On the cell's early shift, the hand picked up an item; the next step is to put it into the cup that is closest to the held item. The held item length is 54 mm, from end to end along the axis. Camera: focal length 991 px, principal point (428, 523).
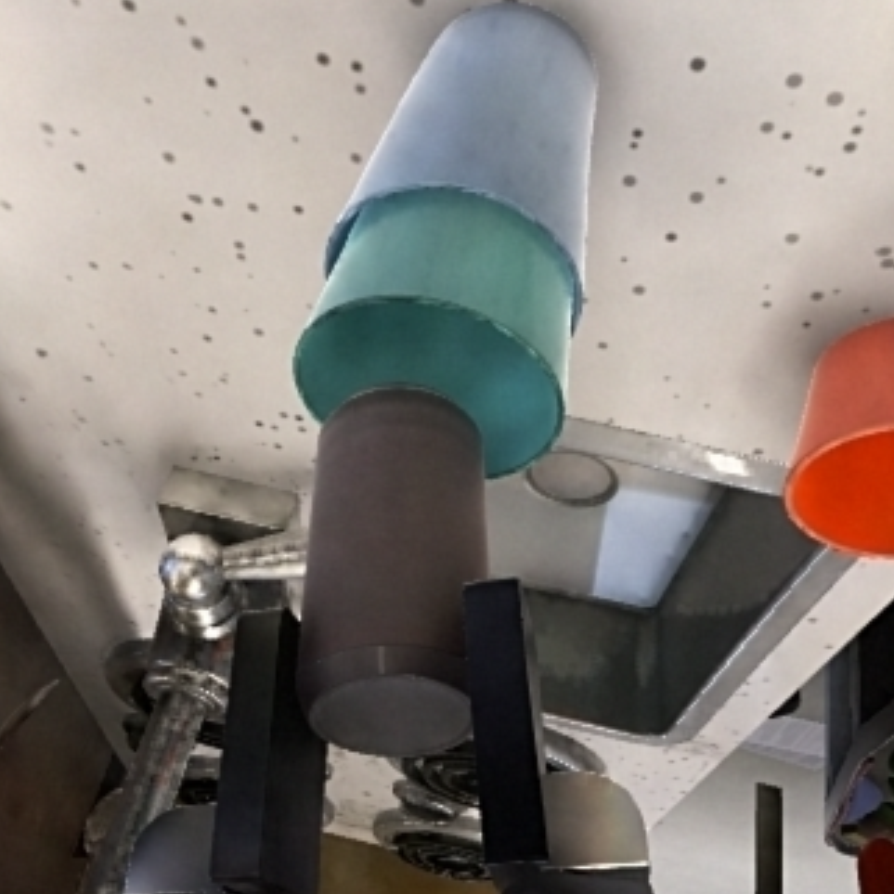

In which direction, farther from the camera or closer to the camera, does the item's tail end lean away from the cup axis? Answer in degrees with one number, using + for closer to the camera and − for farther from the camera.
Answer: 9
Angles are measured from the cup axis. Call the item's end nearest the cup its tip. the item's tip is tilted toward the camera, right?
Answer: no
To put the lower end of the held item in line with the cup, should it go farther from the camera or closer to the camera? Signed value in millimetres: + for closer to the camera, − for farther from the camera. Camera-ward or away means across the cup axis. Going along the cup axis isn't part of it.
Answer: 1.2
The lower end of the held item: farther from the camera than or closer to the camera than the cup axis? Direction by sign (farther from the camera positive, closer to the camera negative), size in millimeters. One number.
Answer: 1.2
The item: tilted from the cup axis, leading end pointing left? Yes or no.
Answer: Yes
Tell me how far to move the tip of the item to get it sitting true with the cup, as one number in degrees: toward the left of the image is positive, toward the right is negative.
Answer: -11°
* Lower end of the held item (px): (400, 433)
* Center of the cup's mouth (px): (426, 398)
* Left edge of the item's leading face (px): (327, 422)
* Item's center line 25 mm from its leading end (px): (398, 550)
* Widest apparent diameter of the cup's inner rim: 264 px
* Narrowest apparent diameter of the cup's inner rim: 163 px
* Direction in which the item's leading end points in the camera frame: [0.00, -0.78, 0.63]
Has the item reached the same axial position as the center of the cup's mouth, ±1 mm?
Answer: No
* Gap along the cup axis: 7.9 mm
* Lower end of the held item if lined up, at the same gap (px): (416, 433)
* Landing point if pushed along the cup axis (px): (411, 398)
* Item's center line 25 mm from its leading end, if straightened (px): (365, 558)
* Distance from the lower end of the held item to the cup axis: 2.9 mm
